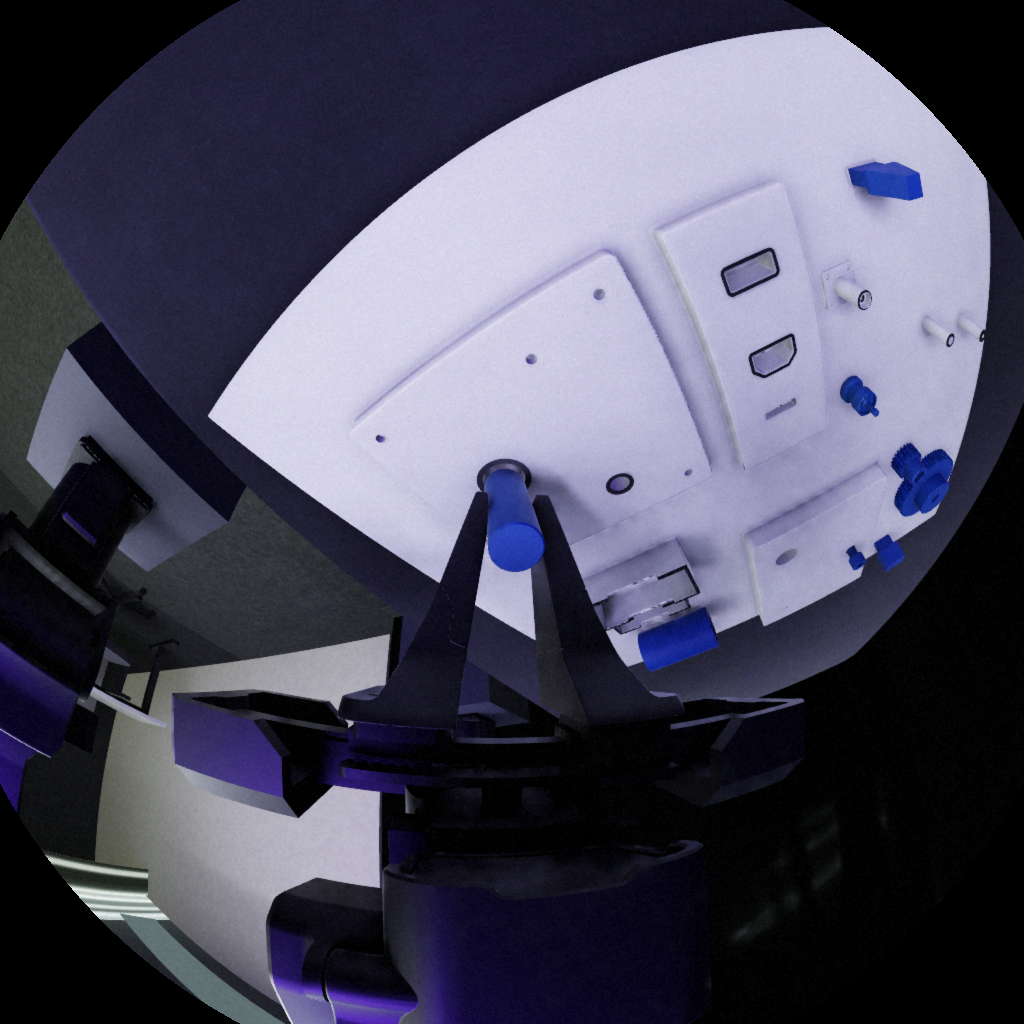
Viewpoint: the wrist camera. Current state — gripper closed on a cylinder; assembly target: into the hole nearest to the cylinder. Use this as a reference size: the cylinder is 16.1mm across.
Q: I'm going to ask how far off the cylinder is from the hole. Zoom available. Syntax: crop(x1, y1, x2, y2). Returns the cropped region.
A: crop(380, 450, 600, 670)
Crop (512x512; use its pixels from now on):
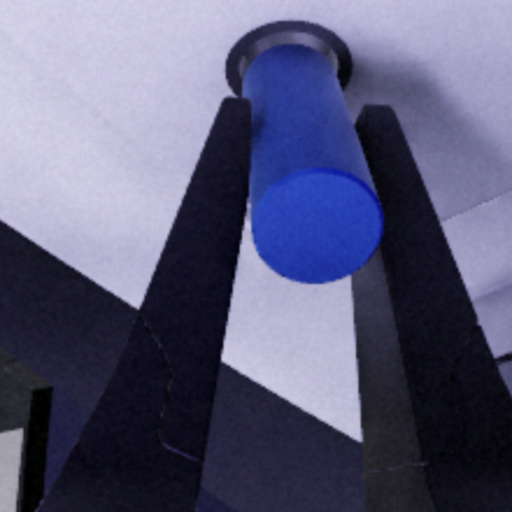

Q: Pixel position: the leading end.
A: (290, 88)

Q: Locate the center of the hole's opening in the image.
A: (288, 69)

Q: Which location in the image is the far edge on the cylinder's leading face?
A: (294, 131)

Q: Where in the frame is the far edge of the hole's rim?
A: (291, 105)

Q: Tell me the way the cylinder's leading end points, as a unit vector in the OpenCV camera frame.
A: [-0.09, -0.40, 0.91]

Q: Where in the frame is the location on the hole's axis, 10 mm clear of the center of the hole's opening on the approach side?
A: (291, 110)

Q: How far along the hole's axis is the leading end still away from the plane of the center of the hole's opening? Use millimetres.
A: 4.5 mm

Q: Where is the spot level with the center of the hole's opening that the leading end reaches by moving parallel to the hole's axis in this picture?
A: (288, 70)

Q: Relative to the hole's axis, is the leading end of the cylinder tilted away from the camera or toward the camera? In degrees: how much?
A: 23° away

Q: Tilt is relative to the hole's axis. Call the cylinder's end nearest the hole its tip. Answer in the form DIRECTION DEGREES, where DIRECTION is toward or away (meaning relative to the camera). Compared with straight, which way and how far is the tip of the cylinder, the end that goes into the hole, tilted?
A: away 23

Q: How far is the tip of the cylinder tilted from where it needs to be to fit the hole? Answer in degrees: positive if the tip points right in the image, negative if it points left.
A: -3°

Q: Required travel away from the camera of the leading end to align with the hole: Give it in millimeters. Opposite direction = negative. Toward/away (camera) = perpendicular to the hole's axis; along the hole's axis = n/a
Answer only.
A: -0.1
